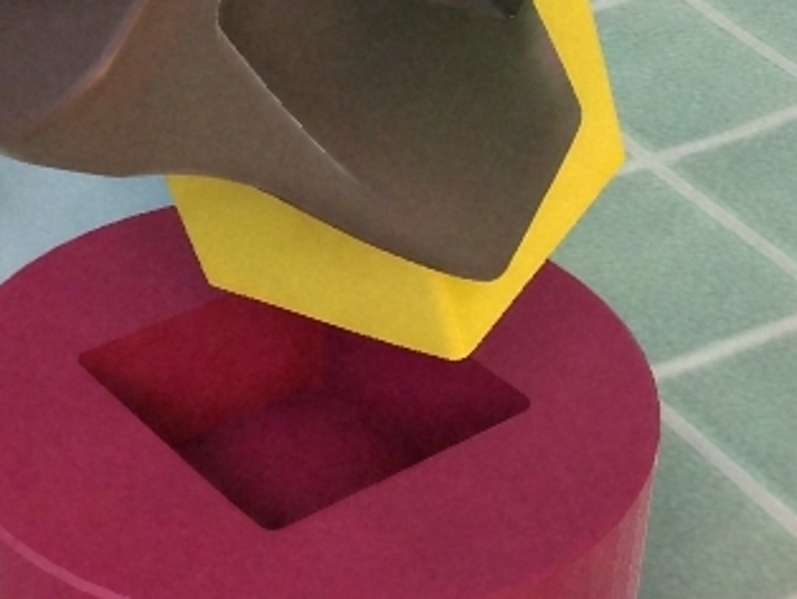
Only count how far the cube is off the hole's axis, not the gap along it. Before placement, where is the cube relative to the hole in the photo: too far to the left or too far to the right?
It's too far to the right.

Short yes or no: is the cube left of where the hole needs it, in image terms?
No

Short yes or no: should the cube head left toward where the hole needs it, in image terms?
Yes

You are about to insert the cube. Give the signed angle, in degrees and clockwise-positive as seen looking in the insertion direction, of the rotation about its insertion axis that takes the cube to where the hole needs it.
+16°

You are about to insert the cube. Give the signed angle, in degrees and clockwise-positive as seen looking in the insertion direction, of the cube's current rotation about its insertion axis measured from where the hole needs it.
-16°

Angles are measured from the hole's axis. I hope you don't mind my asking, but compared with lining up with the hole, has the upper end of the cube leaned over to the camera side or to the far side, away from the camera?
Camera side

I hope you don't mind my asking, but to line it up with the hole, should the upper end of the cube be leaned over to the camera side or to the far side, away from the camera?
Far side

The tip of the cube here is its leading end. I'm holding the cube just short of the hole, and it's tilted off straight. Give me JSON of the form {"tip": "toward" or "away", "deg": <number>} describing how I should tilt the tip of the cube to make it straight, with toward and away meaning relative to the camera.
{"tip": "toward", "deg": 7}

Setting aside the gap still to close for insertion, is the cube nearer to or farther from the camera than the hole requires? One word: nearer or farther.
farther

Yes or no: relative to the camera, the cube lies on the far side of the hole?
Yes

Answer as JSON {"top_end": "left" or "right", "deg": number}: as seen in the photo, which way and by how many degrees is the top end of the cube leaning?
{"top_end": "left", "deg": 16}

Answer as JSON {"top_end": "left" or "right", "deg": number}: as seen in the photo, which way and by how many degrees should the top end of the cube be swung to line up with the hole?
{"top_end": "right", "deg": 16}

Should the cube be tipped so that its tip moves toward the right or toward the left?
Its tip should move toward the left.
